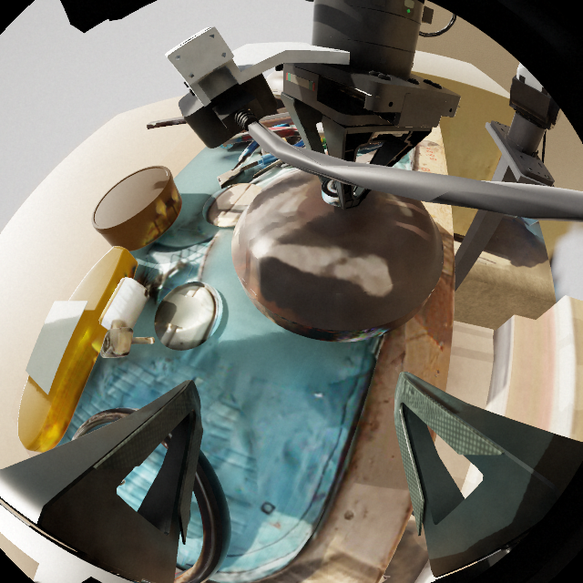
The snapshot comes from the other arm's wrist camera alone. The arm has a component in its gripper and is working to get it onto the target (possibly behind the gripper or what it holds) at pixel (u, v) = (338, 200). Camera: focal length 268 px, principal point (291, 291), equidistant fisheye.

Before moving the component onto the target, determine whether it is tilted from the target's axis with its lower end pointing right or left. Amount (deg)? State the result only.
2 deg right
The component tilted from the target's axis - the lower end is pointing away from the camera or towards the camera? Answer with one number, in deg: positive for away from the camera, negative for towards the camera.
+3
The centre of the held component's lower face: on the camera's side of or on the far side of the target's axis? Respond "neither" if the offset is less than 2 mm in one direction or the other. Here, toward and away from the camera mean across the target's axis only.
neither
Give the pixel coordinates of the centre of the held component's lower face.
(340, 194)
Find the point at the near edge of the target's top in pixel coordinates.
(337, 236)
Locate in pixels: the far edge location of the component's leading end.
(340, 183)
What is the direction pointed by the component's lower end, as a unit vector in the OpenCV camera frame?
[0.16, 0.47, 0.87]
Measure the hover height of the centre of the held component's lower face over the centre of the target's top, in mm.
6
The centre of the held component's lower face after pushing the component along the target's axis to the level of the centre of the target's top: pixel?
(339, 200)
